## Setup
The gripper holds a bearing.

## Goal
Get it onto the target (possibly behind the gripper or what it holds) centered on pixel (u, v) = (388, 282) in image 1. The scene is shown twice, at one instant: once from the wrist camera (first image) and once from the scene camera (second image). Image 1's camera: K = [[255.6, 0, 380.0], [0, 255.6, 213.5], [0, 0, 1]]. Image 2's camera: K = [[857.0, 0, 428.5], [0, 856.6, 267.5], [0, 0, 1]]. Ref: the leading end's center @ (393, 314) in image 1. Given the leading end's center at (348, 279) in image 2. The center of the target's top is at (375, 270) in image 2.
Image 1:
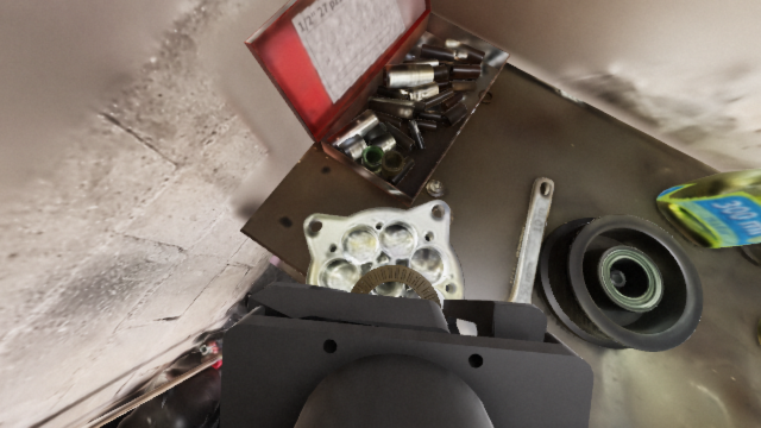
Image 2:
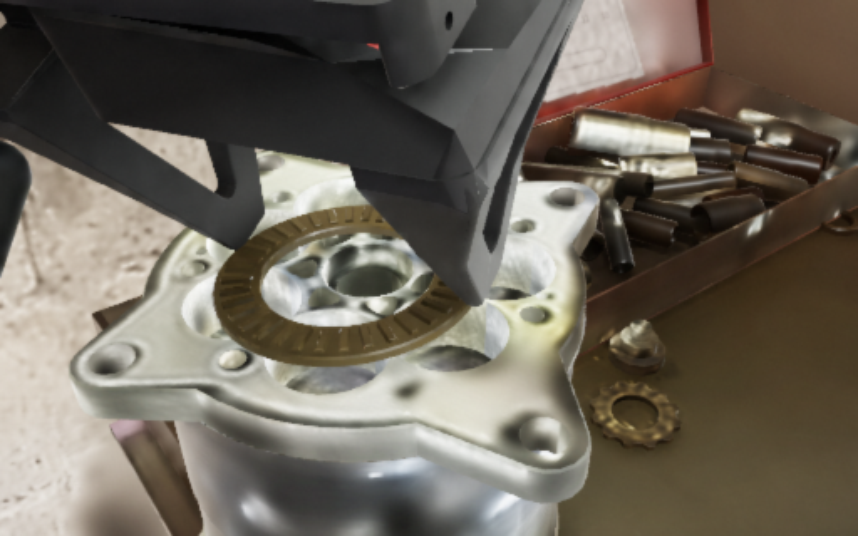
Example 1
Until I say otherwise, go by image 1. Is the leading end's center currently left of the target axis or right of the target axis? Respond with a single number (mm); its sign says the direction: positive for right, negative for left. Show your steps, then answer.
Leading end at (393, 314), target at (388, 282)
Gap along the axis ≈ 11.6 mm
Pushed straight on, it lands at (392, 312)
Its miss has a component of 2.9 px right
Scale that way ≈ 1.35 px/mm
Offset = 2.9 / 1.35 = 2.1 mm
Answer: 2.1

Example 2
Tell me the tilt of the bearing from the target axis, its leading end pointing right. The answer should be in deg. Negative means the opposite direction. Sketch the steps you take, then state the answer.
Leading end at (393, 314)
10 mm back along its center line: (393, 315)
If it were straight, that would be at (394, 315)
The difference has a component of 1.0 px left
At about 1.55 px/mm, that's 1.0 / 1.55 = 0.6 mm
Its rear end leans asin(0.6 / 10) = 3° that way, so its leading end points right
Answer: 3

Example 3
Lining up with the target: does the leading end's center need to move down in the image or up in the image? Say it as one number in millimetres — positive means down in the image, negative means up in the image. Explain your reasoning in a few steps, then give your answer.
Leading end at (393, 314), target at (388, 282)
Gap along the axis ≈ 11.6 mm
Pushed straight on, it lands at (392, 312)
Its miss has a component of 29.4 px down in the image
Scale that way ≈ 1.43 px/mm
Offset = 29.4 / 1.43 = 20.6 mm
Answer: -20.6

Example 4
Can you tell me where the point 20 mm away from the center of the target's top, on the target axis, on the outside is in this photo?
(390, 282)

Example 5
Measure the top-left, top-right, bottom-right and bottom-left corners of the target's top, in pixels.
(301, 214), (452, 197), (488, 359), (309, 387)

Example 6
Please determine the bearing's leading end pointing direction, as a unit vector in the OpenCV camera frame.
[0.04, 0.27, 0.96]

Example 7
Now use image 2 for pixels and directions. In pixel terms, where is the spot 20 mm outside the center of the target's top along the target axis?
(372, 207)

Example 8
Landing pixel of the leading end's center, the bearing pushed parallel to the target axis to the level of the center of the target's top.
(351, 316)
